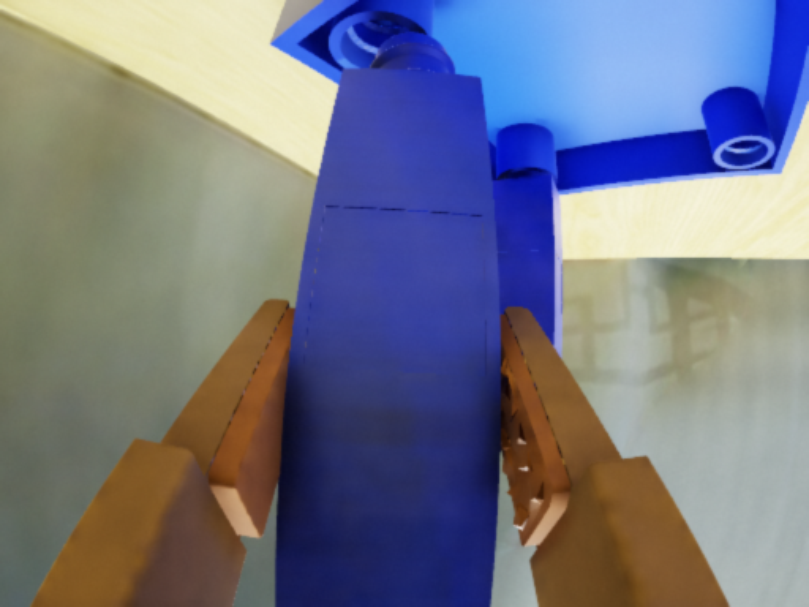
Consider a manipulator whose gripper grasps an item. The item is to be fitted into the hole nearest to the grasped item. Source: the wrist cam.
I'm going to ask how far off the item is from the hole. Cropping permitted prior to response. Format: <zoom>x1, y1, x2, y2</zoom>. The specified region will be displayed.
<zoom>190, 0, 610, 420</zoom>
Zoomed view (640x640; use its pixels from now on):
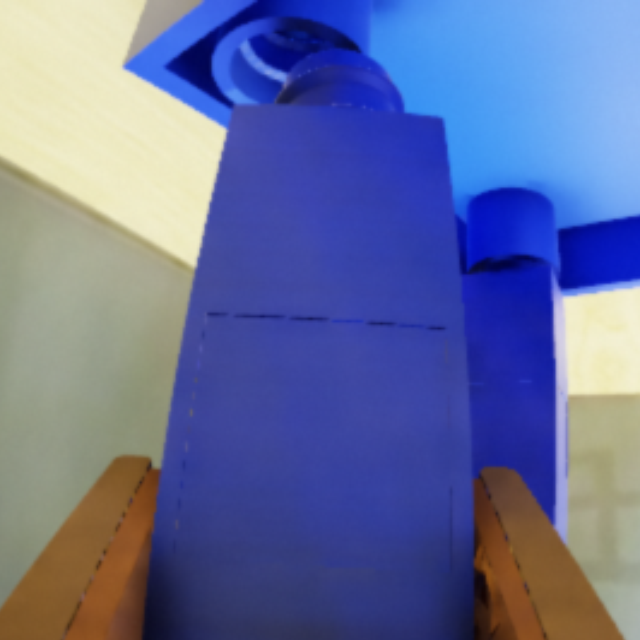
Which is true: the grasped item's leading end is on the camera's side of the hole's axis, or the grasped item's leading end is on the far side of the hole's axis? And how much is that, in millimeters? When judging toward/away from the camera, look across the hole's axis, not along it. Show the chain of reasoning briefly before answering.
Leading end at (338, 91), hole at (289, 73)
Gap along the axis ≈ 9.7 mm
Pushed straight in, it lands at (341, 57)
Its miss has a component of 20.8 px towards the camera
Scale that way ≈ 3.37 px/mm
Offset = 20.8 / 3.37 = 6.2 mm
Answer: 6.2 mm to the camera's side
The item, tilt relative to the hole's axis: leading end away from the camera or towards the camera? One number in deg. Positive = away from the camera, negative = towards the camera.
12
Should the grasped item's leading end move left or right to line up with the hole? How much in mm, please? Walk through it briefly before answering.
Leading end at (338, 91), hole at (289, 73)
Gap along the axis ≈ 9.7 mm
Pushed straight in, it lands at (341, 57)
Its miss has a component of 49.4 px right
Scale that way ≈ 5.12 px/mm
Offset = 49.4 / 5.12 = 9.6 mm
Answer: 9.6 mm left
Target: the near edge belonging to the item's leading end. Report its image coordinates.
(345, 47)
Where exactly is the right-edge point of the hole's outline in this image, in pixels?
(351, 79)
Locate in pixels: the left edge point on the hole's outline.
(228, 69)
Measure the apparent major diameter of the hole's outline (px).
123
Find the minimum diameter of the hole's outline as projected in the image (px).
80
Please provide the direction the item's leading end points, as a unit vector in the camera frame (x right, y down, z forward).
[0.05, -0.94, 0.33]
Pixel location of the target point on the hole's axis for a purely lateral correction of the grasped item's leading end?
(284, 107)
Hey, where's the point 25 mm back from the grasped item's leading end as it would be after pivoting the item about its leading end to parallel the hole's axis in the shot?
(329, 200)
